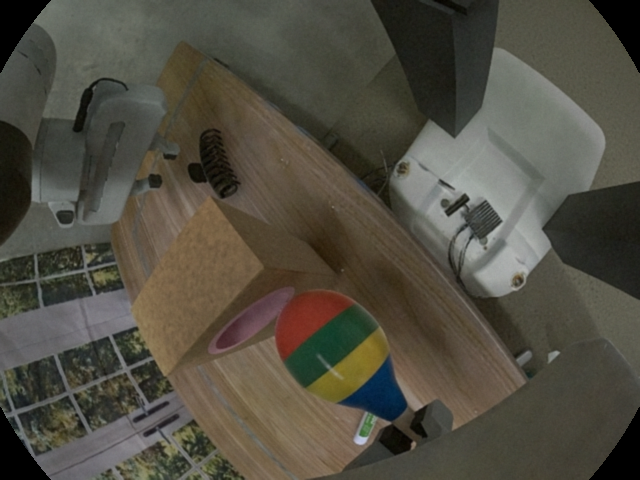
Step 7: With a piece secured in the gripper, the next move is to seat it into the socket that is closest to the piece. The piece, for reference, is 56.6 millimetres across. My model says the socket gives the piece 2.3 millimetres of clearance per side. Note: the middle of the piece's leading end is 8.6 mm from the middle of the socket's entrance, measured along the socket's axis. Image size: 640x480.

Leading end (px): (291, 300)
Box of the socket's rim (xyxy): [215, 292, 288, 349]
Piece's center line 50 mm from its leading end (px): (348, 363)
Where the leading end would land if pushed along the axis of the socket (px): (282, 290)
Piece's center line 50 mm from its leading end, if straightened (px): (347, 363)
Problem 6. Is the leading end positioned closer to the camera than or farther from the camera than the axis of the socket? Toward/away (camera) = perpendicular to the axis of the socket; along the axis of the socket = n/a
Closer
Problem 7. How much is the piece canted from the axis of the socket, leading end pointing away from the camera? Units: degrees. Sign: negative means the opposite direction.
4
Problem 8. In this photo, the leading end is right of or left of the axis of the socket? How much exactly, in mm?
Right, 28 mm
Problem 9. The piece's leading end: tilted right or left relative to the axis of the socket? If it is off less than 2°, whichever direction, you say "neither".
neither
